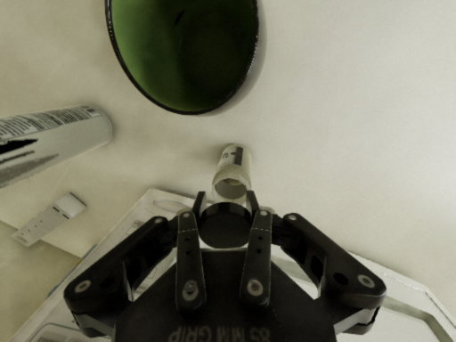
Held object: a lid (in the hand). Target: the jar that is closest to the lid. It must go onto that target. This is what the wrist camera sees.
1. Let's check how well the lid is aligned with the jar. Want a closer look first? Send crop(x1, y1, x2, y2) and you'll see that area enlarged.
crop(180, 150, 280, 250)
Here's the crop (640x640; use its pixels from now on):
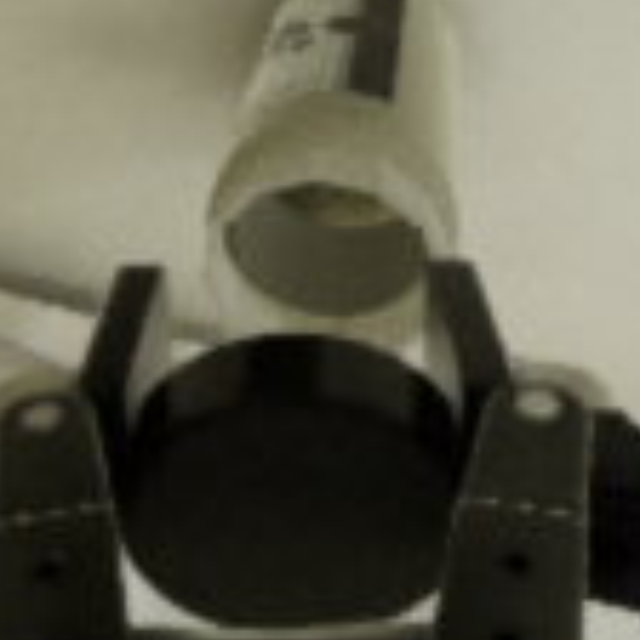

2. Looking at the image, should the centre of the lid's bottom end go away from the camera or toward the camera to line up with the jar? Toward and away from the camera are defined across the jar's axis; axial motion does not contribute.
Toward

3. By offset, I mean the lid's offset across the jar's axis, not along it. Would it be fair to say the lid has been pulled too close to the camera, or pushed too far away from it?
pushed
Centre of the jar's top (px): (323, 278)
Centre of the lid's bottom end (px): (296, 458)
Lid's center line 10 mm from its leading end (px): (295, 519)
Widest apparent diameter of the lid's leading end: 336 px
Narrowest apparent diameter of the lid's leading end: 234 px
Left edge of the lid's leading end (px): (128, 443)
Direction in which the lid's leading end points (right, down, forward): [0.00, -0.51, 0.86]
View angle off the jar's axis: 36.8 degrees
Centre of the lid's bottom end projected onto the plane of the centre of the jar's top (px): (322, 308)
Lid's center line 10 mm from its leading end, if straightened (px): (286, 517)
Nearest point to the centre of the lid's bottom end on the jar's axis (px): (296, 425)
